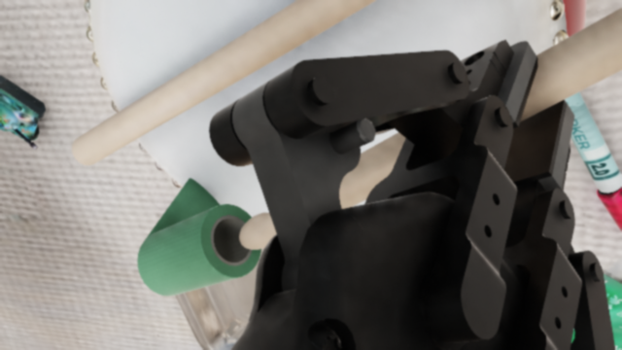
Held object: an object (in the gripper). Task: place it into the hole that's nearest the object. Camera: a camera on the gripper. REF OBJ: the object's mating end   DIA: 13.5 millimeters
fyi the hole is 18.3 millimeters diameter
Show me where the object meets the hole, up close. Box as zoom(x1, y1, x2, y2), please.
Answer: zoom(180, 190, 280, 290)
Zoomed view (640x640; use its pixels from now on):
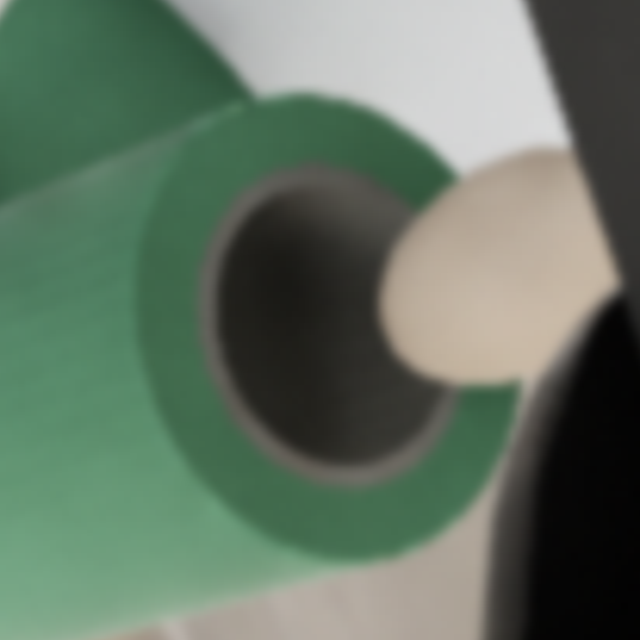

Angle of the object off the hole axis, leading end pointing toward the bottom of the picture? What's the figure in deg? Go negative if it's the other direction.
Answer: 7

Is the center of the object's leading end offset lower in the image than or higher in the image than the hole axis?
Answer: lower

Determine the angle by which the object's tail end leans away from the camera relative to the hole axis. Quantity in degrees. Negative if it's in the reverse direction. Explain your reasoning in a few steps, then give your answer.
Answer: Leading end at (407, 328)
10 mm back along its center line: (519, 268)
If it were straight, that would be at (503, 295)
The difference has a component of 27.5 px further from the camera
At about 12.49 px/mm, that's 27.5 / 12.49 = 2.2 mm
Its tail end leans asin(2.2 / 10) = 13° that way, so its leading end points nearer to the camera
=> 13

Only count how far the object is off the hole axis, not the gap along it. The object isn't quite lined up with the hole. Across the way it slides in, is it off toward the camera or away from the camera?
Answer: away

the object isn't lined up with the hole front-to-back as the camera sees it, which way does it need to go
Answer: forward, toward the camera
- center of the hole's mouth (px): (335, 323)
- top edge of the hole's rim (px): (289, 187)
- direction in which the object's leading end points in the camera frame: [-0.75, 0.43, 0.50]
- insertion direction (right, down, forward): [-0.67, 0.28, 0.69]
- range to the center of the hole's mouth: 25.1 cm
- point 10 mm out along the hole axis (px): (429, 290)
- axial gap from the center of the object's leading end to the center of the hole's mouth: 4.3 mm
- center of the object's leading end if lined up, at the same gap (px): (375, 309)
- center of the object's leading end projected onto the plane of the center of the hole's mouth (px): (367, 342)
